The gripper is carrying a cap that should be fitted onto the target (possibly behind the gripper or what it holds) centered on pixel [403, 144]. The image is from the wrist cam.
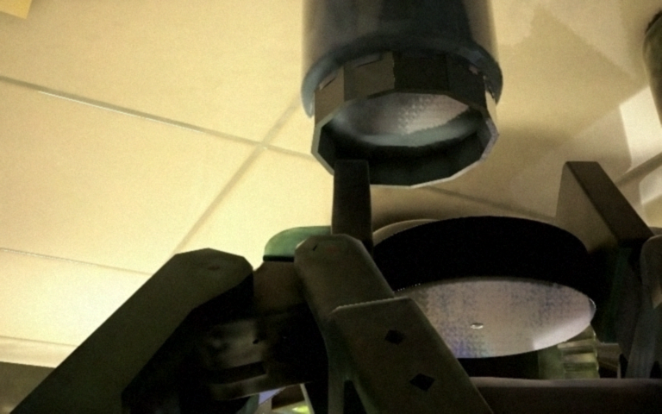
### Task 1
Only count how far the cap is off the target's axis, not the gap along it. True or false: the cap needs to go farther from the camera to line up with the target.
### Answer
False

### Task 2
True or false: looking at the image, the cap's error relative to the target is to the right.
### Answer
True

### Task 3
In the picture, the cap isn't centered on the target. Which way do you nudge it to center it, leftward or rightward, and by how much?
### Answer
Leftward, 11.6 mm

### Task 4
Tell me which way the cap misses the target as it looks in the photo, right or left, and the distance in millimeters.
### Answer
Right, 11.6 millimeters
